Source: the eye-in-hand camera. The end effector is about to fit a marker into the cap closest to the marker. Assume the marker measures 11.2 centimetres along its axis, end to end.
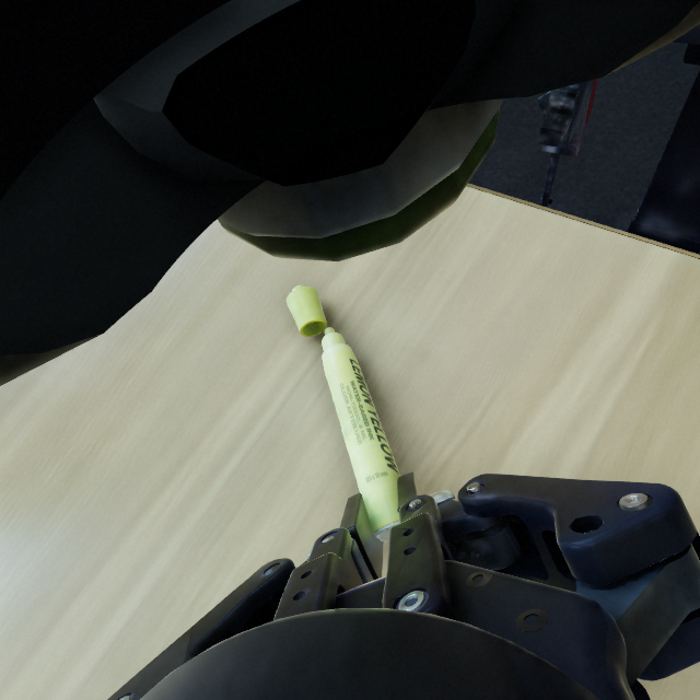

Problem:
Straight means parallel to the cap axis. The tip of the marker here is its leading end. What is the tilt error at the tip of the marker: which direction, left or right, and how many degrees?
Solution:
Right, 2°
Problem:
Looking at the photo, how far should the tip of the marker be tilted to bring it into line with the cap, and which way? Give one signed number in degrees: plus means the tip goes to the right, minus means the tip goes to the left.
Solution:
-2°
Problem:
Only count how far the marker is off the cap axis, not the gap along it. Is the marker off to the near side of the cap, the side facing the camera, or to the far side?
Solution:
far
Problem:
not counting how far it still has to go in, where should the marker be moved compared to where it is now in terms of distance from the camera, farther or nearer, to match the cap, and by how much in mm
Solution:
nearer, 3 mm
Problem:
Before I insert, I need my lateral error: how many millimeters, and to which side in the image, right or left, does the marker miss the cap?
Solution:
7 mm, right
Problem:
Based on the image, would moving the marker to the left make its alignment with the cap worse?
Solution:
No
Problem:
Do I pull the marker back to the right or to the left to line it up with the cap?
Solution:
left
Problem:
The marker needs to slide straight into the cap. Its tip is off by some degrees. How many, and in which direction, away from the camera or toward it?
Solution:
11 degrees, away from the camera.
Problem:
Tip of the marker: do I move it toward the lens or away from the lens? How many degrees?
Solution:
Toward the lens, 11°
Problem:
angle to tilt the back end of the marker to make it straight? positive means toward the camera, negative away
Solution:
-11°
